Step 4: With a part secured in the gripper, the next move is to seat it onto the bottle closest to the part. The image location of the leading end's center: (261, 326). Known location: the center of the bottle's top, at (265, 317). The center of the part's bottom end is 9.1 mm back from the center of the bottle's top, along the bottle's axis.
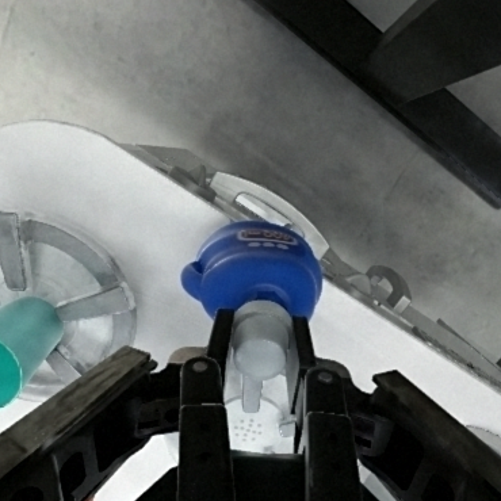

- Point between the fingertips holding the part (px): (260, 332)
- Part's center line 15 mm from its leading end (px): (260, 347)
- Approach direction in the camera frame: [-0.05, -0.38, 0.92]
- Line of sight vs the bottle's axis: 21°
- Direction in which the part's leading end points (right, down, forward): [0.02, -0.53, 0.85]
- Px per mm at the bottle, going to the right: 2.3
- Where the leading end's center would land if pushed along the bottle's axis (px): (261, 318)
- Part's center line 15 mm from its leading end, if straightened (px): (263, 341)

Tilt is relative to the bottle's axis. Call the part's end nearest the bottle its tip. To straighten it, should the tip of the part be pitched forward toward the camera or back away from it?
The tip should be pitched back away from the camera.

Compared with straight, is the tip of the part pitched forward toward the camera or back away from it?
The tip is pitched forward toward the camera.

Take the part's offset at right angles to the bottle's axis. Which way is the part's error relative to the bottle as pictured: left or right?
Left

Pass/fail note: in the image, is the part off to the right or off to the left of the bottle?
Off to the left

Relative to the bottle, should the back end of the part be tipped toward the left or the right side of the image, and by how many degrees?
Toward the right side, 5 degrees

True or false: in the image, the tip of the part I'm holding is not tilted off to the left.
True
